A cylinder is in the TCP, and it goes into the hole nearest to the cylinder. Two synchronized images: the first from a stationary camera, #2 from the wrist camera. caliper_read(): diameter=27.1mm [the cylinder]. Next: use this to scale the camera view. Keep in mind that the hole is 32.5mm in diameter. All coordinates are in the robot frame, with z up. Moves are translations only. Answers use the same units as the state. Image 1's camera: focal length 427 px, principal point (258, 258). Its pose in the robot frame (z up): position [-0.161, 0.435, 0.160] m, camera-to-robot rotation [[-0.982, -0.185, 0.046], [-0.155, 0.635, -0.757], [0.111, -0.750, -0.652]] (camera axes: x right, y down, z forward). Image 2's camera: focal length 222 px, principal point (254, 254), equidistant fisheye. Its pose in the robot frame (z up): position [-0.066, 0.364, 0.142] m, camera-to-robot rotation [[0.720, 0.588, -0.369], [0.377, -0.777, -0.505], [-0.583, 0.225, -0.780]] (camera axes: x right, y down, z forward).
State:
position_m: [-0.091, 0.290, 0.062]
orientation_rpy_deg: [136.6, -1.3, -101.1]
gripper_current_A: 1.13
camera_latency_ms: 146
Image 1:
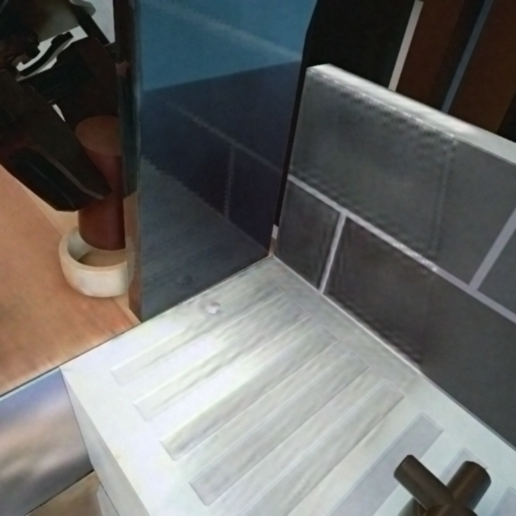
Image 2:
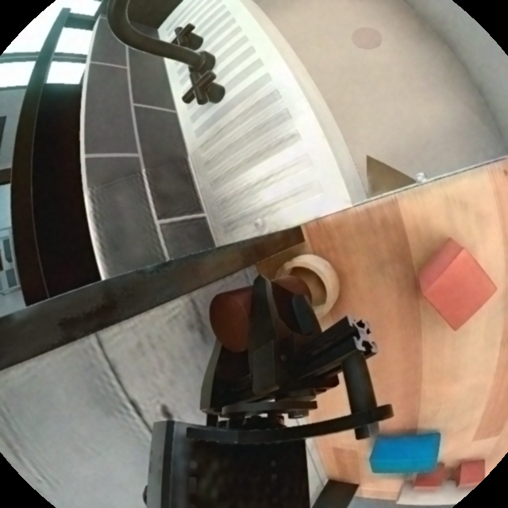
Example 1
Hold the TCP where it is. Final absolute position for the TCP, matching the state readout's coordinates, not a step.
[-0.091, 0.290, 0.062]
